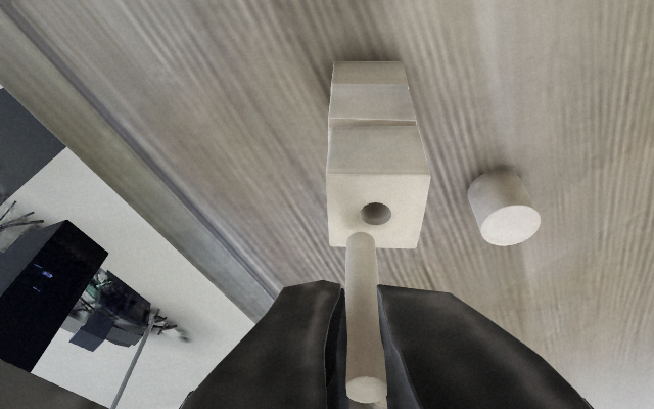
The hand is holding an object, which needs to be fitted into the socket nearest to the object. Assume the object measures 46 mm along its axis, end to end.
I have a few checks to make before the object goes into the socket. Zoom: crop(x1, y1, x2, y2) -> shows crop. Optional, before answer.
crop(290, 170, 500, 380)
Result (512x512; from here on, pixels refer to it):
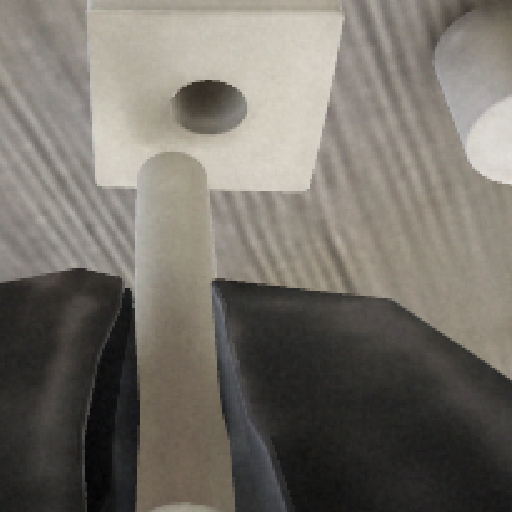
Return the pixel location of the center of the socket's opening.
(209, 108)
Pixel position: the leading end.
(172, 177)
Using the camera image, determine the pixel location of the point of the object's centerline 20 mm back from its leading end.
(176, 293)
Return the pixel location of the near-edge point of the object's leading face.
(170, 149)
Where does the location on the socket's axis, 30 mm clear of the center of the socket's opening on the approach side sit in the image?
(222, 317)
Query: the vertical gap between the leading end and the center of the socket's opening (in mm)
6.6
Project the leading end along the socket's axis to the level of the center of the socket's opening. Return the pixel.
(171, 139)
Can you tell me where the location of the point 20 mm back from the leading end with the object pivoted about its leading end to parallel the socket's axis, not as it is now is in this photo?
(174, 318)
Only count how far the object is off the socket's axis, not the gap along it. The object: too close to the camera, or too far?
Too far
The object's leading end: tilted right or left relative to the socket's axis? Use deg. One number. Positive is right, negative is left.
-1
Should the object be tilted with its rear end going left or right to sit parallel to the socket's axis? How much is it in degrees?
1° left
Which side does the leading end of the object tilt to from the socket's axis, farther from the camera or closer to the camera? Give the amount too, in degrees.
11° farther
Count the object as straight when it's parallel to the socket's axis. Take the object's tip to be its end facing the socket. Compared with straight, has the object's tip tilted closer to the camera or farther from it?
Farther from the camera.
